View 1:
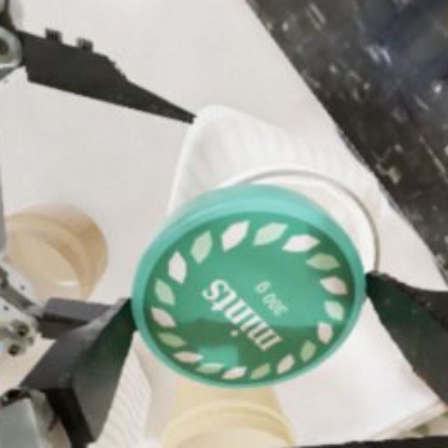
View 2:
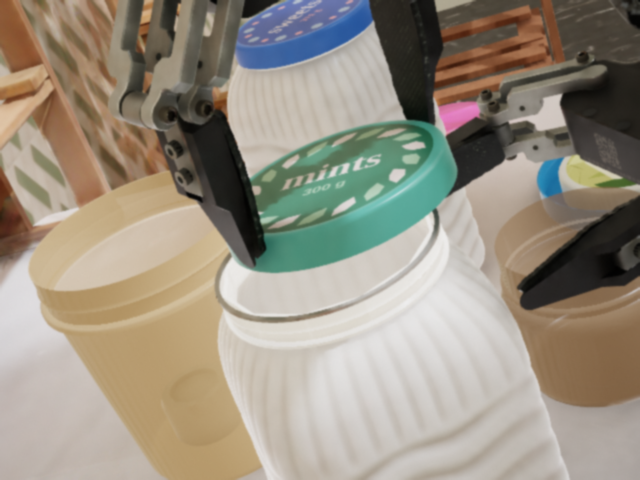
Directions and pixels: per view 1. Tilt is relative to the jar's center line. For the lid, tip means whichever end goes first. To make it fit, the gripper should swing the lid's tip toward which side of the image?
Left
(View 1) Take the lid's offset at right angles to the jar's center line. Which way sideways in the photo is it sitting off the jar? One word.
left
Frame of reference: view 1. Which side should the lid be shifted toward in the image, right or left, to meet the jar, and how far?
Right, 15.0 mm
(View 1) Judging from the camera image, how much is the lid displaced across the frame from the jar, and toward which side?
15.0 mm toward the left
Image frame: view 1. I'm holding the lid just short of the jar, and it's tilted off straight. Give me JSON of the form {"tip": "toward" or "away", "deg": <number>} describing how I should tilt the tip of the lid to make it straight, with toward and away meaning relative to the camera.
{"tip": "away", "deg": 4}
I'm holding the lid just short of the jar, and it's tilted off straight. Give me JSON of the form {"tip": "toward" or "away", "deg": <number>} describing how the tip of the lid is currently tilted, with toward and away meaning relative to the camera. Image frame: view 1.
{"tip": "toward", "deg": 4}
